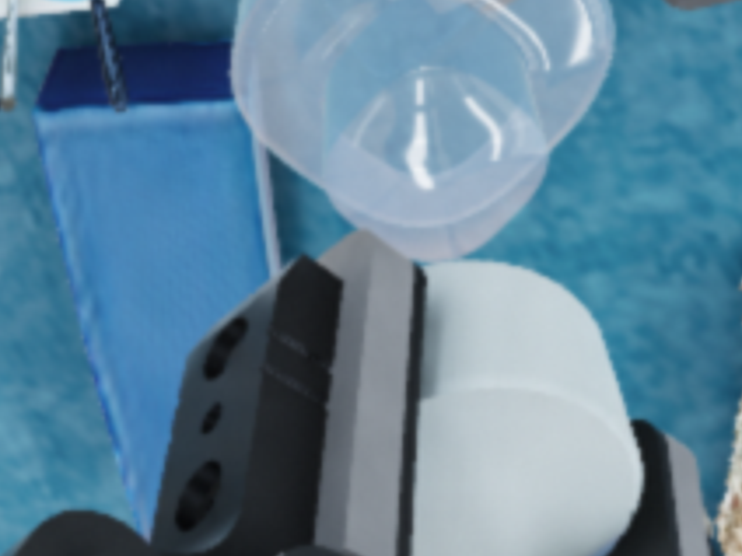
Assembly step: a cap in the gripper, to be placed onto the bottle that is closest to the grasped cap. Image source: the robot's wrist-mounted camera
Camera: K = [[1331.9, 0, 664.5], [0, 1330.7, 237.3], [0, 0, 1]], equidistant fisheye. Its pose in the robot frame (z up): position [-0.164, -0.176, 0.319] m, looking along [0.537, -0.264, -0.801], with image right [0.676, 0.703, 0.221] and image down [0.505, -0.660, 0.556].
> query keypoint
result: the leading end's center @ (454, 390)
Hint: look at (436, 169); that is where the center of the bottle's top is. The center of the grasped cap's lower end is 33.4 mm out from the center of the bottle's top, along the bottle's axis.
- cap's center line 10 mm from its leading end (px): (465, 454)
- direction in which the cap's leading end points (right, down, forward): [-0.24, -0.57, 0.79]
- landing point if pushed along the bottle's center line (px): (429, 221)
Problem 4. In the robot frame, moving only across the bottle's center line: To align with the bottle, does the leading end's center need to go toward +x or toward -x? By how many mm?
4.3 mm -x
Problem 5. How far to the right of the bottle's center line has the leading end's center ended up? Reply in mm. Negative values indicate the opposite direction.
-1.8
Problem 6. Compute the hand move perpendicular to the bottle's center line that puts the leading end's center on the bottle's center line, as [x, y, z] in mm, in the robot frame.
[-4.3, 6.4, 0.0]
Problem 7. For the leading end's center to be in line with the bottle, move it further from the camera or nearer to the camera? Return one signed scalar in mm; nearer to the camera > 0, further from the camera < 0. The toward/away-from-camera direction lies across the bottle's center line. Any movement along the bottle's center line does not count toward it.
7.5
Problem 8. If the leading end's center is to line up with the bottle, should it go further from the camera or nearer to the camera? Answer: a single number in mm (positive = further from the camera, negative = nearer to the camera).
-7.5
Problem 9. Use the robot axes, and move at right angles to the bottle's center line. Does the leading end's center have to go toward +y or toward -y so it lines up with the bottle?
+y
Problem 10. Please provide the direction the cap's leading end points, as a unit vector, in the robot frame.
[-0.02, 0.00, -1.00]
